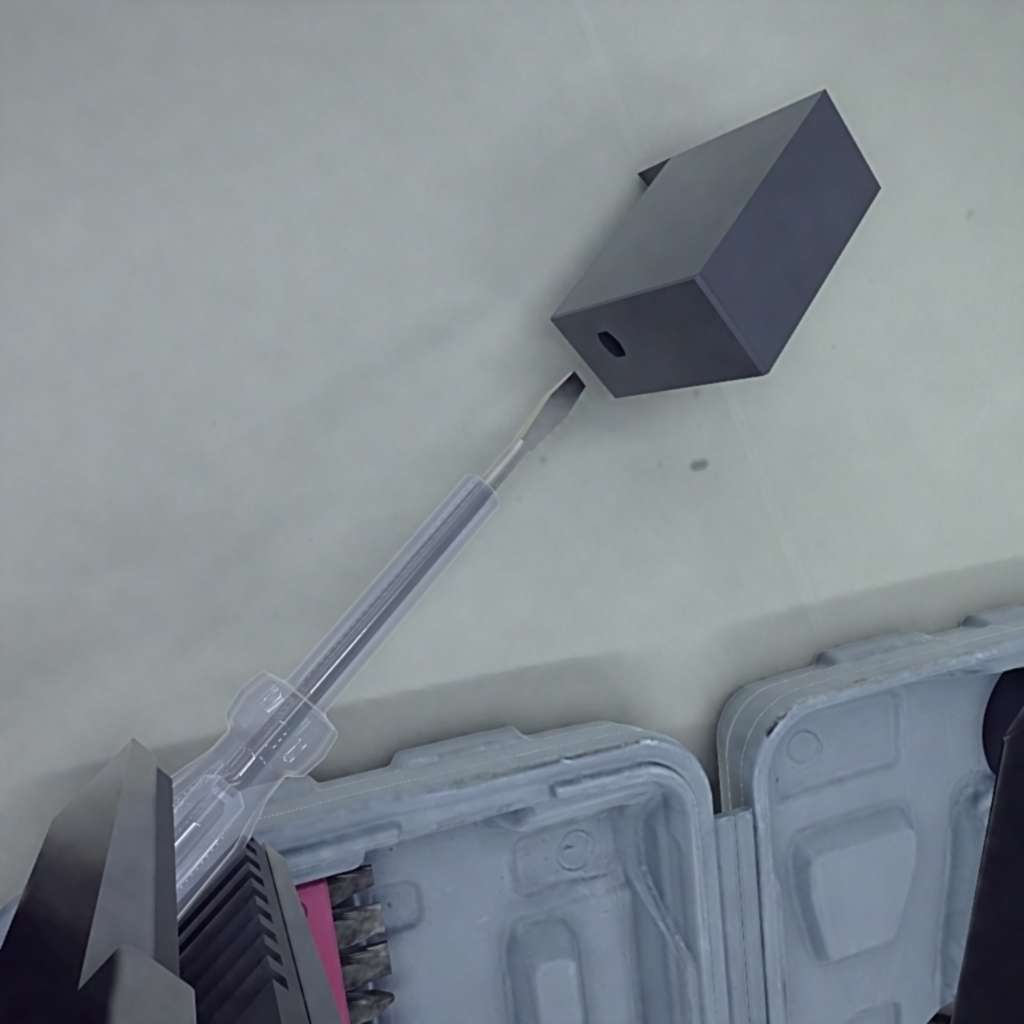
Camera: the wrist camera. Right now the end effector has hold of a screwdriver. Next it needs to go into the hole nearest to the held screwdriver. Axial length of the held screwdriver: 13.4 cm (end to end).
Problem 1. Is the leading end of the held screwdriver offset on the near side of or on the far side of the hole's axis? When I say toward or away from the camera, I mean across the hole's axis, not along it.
Far side
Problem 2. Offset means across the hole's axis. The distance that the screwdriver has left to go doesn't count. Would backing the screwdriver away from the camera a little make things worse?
Yes
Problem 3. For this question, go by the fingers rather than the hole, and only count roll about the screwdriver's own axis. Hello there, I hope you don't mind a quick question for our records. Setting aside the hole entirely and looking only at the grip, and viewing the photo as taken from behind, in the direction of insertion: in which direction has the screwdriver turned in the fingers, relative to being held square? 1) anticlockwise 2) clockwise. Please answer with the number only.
2
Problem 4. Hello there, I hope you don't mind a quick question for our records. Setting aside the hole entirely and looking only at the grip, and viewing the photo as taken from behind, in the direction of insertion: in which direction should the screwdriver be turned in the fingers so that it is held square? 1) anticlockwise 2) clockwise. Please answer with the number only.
1
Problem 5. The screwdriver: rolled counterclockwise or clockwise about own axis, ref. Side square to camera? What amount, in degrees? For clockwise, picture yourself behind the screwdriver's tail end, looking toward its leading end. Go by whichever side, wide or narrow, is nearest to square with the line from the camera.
24° clockwise
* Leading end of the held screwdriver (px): (579, 378)
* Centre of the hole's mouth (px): (611, 344)
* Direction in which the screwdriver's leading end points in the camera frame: [0.60, -0.72, 0.35]
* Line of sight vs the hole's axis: 56°
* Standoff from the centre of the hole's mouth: 6.5 mm
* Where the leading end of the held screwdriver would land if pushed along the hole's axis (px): (601, 347)
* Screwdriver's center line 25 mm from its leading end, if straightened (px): (486, 507)
